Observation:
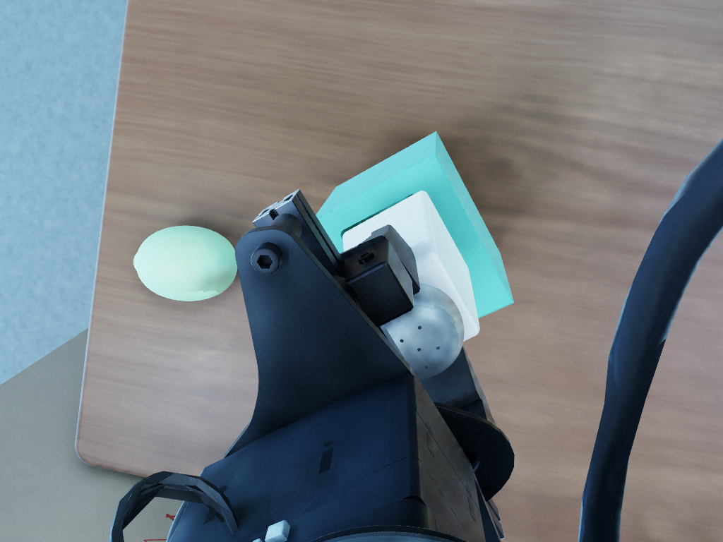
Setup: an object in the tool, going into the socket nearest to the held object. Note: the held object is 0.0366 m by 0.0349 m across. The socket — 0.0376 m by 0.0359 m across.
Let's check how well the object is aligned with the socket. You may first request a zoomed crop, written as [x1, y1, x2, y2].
[290, 110, 660, 480]
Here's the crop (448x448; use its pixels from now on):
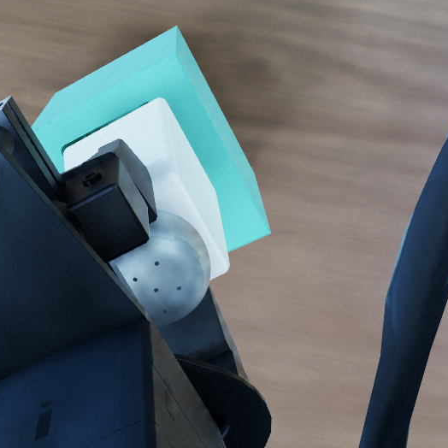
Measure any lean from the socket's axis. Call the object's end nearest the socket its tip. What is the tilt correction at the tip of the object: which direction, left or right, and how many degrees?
Right, 5°
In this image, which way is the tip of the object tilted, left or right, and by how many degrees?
Left, 5 degrees
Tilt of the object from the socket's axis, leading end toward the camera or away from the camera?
Away
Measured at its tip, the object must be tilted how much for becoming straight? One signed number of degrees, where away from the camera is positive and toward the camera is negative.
-2°
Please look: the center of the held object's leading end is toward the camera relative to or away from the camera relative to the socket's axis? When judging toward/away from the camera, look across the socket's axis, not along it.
Toward
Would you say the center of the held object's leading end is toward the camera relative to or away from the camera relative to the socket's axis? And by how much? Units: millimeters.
6.9 mm toward
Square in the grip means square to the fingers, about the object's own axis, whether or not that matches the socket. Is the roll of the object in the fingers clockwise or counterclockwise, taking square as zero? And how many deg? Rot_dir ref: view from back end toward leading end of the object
0°
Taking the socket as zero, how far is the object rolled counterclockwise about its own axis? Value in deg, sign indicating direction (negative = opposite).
0
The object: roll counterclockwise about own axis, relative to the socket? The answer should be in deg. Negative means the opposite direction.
0
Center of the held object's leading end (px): [140, 172]
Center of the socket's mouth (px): [131, 171]
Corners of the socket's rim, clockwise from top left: [58, 148], [152, 98], [205, 194], [113, 238]
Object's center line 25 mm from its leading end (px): [144, 202]
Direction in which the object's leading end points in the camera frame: [0.03, -0.36, 0.93]
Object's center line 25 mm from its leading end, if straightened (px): [134, 204]
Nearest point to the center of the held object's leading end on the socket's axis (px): [127, 191]
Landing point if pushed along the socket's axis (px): [143, 153]
